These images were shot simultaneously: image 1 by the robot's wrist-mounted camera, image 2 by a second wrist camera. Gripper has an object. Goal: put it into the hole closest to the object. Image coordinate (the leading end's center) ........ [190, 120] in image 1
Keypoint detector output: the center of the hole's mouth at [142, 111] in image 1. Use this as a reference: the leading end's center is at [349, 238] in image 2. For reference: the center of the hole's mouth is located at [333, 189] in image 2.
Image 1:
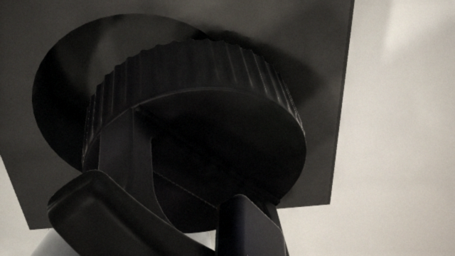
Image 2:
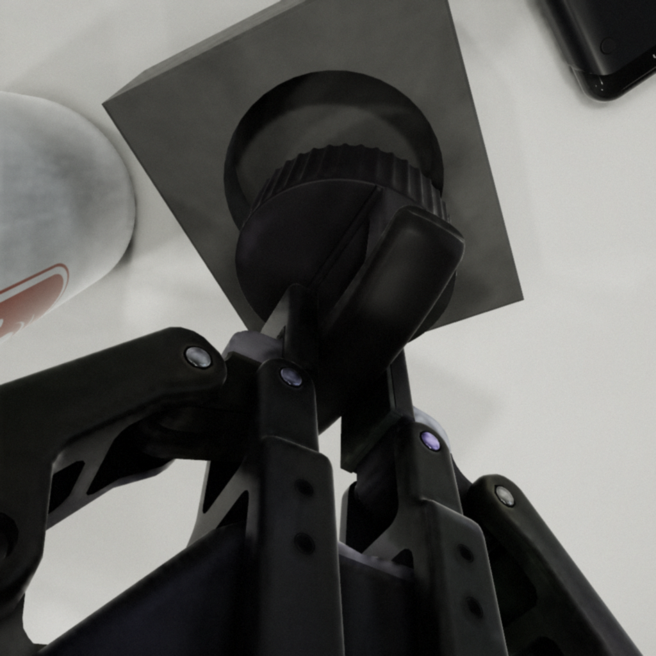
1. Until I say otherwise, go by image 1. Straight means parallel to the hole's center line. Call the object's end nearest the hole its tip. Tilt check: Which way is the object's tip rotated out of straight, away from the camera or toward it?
The tip is rotated 8° toward the camera.
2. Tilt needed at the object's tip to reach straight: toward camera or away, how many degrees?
Away, 8°
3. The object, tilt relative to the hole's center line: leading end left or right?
Left
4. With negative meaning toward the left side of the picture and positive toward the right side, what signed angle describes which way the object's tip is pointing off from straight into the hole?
-5°
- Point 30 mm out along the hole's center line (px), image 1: [138, 170]
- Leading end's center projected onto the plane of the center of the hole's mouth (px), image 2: [348, 231]
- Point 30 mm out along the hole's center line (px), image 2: [334, 229]
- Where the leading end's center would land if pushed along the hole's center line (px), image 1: [190, 110]
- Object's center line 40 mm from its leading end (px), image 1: [205, 220]
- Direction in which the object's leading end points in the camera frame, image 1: [-0.15, -0.72, 0.68]
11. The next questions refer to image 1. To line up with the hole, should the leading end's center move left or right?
Left
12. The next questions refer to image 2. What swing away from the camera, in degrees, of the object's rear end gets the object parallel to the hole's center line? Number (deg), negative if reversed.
-6
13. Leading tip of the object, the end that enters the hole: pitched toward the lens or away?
Toward the lens
